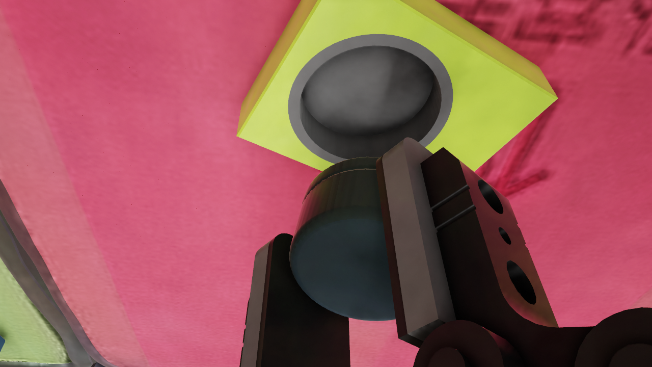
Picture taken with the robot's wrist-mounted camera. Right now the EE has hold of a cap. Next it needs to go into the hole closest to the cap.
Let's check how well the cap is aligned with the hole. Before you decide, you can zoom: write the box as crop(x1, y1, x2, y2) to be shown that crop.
crop(240, 0, 580, 340)
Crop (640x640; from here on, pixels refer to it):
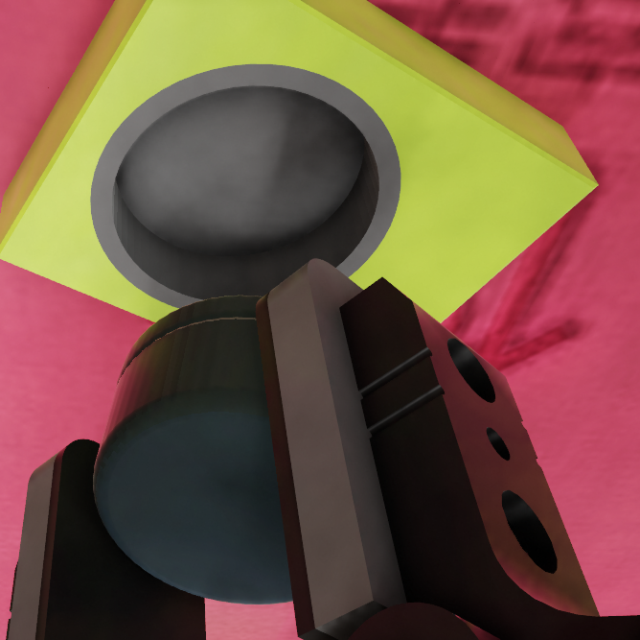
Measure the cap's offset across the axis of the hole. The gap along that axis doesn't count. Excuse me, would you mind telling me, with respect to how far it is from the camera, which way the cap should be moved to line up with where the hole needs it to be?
Nearer the camera
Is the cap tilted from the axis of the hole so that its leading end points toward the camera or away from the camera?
Away
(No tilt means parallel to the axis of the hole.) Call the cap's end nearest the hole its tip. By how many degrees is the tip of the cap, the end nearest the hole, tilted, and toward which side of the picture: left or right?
9.4° to the right
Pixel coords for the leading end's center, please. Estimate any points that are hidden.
(250, 406)
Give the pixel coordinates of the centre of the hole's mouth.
(244, 206)
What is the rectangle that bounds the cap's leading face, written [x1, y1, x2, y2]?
[120, 292, 388, 501]
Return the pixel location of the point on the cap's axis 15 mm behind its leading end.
(237, 497)
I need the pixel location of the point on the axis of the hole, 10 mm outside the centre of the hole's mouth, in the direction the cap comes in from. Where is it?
(251, 254)
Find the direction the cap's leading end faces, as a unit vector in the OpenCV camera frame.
[0.17, -0.58, 0.79]
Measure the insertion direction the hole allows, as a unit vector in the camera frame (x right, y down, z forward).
[-0.02, -0.72, 0.69]
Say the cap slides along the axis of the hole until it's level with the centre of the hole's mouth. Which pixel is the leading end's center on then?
(231, 252)
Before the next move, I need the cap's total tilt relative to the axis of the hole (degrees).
14.9°
